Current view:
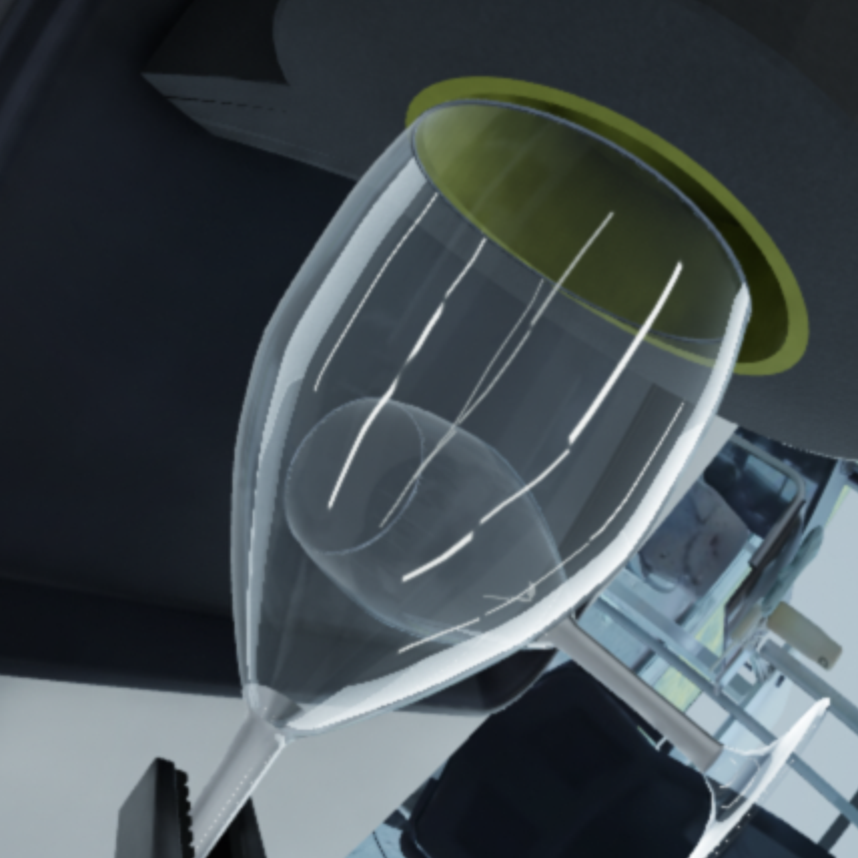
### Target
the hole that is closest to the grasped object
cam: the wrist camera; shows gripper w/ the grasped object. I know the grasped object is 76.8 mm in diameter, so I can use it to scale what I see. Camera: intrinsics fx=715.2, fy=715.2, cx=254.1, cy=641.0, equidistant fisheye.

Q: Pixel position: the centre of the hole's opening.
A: [601, 237]

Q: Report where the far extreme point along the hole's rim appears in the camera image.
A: [566, 289]

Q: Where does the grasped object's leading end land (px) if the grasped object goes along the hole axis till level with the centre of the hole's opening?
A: [581, 222]

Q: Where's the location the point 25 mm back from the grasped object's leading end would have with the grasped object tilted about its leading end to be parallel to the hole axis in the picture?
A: [514, 330]

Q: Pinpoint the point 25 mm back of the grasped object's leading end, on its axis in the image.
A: [516, 330]

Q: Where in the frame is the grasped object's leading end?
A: [578, 227]

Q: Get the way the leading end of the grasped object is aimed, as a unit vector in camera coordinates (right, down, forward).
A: [0.50, -0.81, -0.30]

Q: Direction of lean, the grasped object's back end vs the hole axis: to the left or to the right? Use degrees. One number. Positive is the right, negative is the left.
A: 1

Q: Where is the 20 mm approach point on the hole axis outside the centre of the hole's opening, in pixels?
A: [551, 318]

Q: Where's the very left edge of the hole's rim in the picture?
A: [423, 136]

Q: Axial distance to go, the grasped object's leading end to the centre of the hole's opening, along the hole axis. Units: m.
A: 0.0013 m

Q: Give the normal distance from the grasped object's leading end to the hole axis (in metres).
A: 0.0048
